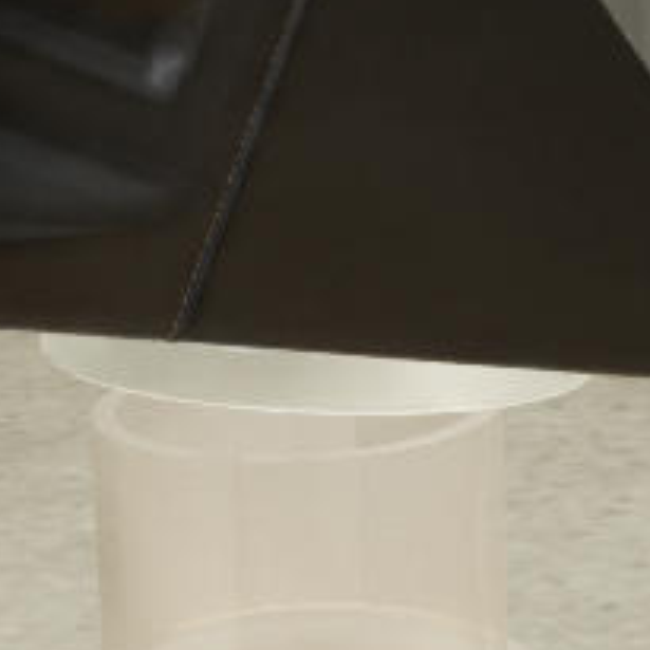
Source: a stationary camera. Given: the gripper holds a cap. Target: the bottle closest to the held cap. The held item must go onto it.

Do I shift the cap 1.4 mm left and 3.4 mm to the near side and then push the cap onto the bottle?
No. That move goes the wrong way. Swing the cap's upper end 5 degrees left and 3 degrees to the near side, pivoting on its leading end. Move the cap 1.4 mm left and 3.4 mm to the far side. Then push it straight on.

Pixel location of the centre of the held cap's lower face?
x=320, y=356

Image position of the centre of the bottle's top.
x=297, y=400

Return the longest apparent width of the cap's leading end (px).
556 px

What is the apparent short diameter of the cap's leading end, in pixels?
105 px

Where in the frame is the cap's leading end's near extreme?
x=326, y=416

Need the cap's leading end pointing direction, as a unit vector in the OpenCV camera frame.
[-0.05, 1.00, 0.07]

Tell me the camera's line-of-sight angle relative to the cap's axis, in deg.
79 degrees

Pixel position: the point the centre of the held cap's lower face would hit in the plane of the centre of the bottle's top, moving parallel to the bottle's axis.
x=322, y=414
